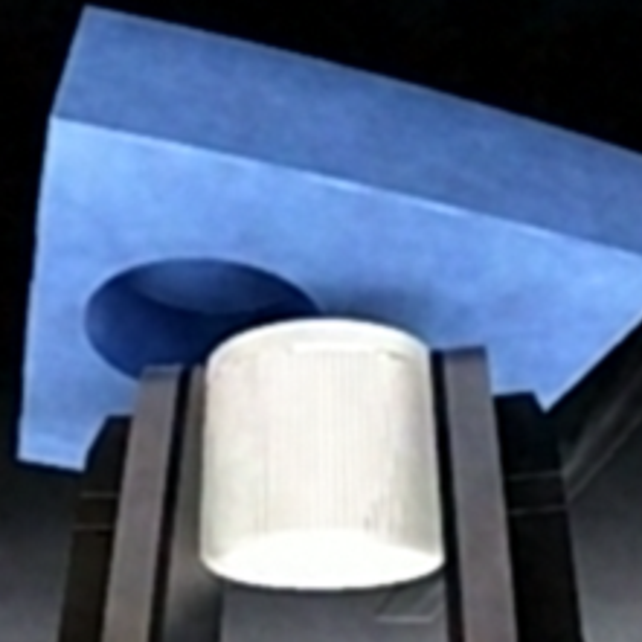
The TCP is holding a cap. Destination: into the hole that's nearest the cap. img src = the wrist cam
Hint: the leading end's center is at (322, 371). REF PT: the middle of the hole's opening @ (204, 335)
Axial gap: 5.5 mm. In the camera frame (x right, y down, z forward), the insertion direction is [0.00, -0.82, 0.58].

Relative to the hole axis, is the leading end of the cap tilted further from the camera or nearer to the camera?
Nearer
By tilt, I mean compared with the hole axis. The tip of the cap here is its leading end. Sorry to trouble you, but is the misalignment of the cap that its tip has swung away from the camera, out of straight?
No
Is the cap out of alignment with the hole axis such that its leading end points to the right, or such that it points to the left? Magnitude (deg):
Left, 1°
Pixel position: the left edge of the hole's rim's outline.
(84, 330)
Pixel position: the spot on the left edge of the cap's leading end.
(207, 368)
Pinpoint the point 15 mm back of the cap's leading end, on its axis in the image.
(323, 484)
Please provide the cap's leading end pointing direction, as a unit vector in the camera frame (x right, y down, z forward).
[-0.01, -0.88, 0.47]
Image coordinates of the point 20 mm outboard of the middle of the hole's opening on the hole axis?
(194, 473)
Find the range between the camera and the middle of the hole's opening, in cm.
11.6 cm
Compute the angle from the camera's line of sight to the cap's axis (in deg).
66°
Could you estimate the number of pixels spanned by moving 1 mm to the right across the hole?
7.6
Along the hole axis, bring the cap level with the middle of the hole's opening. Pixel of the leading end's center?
(321, 335)
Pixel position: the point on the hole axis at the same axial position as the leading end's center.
(202, 370)
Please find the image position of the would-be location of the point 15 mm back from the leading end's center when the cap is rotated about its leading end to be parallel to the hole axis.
(323, 479)
